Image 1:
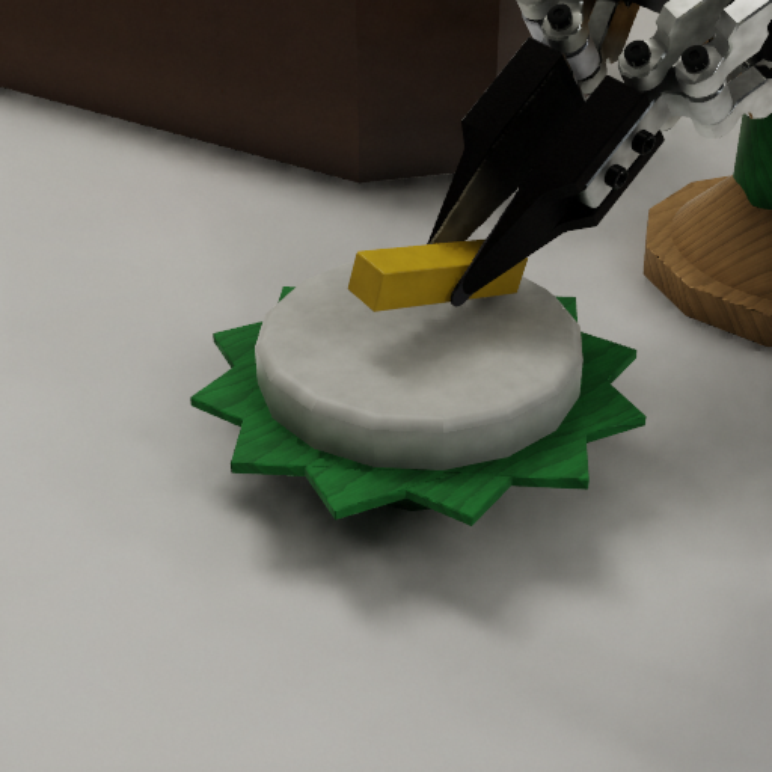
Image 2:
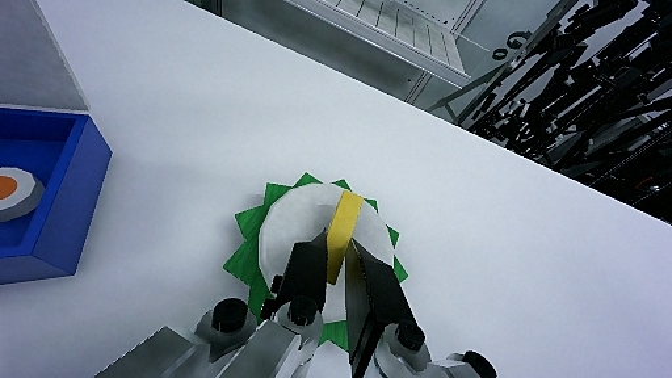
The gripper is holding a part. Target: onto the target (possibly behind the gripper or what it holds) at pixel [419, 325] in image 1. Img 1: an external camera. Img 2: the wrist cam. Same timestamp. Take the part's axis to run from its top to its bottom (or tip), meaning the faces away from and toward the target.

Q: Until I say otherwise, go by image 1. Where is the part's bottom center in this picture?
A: [434, 292]

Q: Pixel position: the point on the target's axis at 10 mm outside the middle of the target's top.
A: [419, 288]

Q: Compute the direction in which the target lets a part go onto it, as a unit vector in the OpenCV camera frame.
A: [0.01, 0.83, 0.56]

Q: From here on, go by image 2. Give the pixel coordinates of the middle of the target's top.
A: [334, 238]

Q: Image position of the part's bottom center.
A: [336, 237]

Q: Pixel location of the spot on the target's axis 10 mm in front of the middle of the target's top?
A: [341, 231]

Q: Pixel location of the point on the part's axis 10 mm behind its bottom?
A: [340, 233]

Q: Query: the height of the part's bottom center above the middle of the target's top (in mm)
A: 8.4 mm

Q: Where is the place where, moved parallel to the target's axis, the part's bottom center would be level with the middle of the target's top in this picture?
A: [330, 243]

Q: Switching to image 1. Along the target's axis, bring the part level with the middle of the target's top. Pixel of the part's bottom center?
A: [434, 322]

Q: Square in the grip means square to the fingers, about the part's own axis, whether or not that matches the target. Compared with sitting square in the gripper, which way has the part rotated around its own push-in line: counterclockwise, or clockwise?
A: It has rotated clockwise, by 8 degrees.

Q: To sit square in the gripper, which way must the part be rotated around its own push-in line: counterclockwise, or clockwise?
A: It must be rotated counterclockwise, by 8 degrees.

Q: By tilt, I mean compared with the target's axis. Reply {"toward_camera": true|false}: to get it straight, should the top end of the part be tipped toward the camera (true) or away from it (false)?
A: {"toward_camera": true}

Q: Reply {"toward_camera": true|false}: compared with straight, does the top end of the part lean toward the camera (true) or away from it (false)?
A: {"toward_camera": false}

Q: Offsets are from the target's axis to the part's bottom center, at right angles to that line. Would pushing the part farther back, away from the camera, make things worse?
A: Yes

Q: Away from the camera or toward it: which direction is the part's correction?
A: Toward the camera.

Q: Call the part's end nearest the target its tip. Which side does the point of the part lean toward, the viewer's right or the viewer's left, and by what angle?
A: The viewer's left, 14°

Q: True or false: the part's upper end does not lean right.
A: false

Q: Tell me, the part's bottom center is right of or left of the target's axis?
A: right
